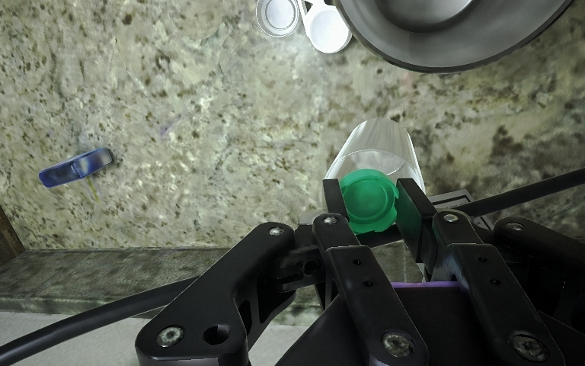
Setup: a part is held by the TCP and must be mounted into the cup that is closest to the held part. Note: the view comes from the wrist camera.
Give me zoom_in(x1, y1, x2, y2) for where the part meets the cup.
zoom_in(290, 40, 510, 260)
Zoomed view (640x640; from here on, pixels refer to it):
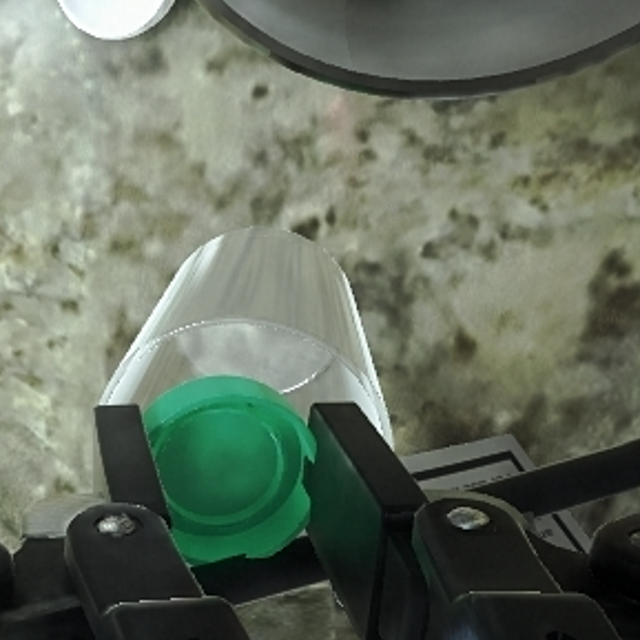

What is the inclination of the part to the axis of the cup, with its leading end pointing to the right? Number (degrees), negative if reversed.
-14

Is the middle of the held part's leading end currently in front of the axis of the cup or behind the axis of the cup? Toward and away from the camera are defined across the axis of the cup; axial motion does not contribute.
In front

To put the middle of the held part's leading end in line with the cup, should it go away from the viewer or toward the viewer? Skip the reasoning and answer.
Away

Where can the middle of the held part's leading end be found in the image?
[216, 459]

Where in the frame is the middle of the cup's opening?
[237, 456]

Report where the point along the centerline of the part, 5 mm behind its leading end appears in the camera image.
[221, 472]

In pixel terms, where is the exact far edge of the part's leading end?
[204, 540]

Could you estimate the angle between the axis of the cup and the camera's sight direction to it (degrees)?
27 deg

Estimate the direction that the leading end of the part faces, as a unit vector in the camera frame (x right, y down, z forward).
[0.01, -0.38, 0.92]

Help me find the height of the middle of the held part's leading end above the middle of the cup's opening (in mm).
16.3 mm

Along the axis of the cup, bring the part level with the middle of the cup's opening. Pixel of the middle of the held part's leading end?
[223, 417]
